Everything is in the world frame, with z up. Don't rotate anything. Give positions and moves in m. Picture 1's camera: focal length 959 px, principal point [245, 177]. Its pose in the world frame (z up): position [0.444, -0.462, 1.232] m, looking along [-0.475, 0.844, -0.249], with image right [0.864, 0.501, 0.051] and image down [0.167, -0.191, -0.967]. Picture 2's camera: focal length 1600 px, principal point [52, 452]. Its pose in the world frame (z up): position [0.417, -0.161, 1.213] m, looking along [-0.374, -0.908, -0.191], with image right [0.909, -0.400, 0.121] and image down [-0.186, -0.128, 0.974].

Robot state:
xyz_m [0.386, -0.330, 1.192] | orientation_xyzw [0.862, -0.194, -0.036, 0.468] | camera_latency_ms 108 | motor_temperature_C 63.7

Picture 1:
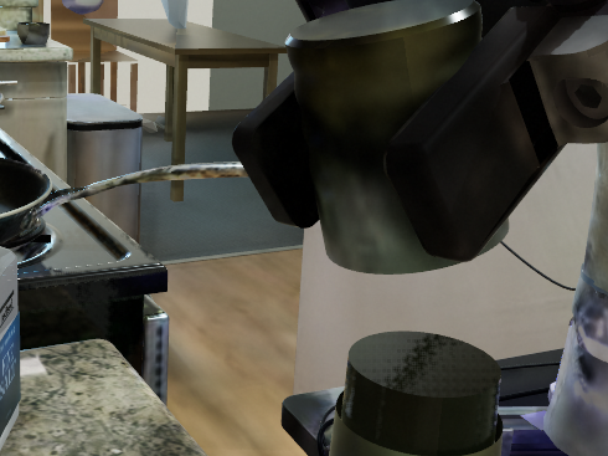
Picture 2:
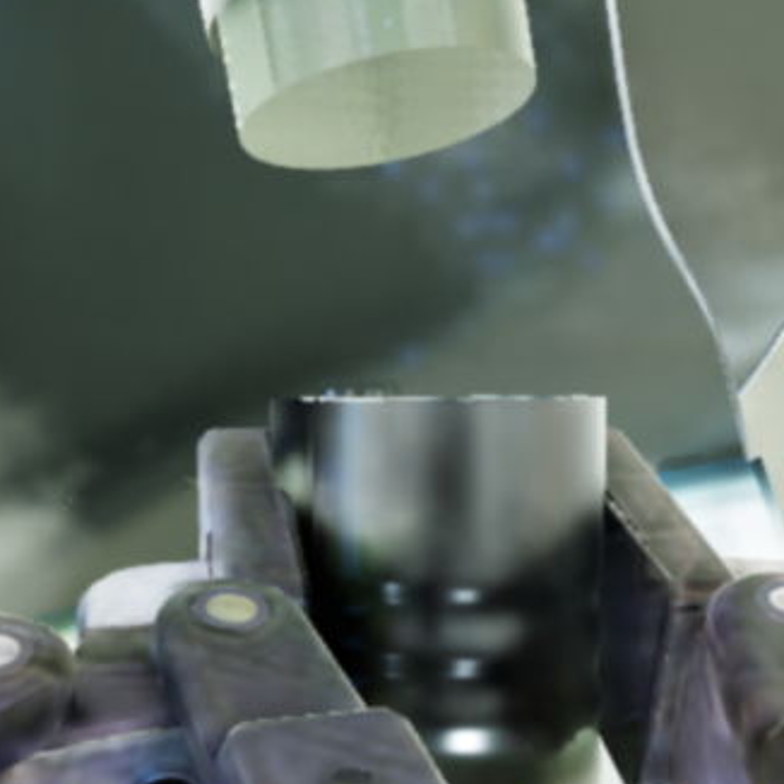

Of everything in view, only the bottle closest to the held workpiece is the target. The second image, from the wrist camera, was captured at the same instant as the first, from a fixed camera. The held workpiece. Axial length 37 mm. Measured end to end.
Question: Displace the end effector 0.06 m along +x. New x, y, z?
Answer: [0.446, -0.330, 1.192]
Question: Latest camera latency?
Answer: 108 ms
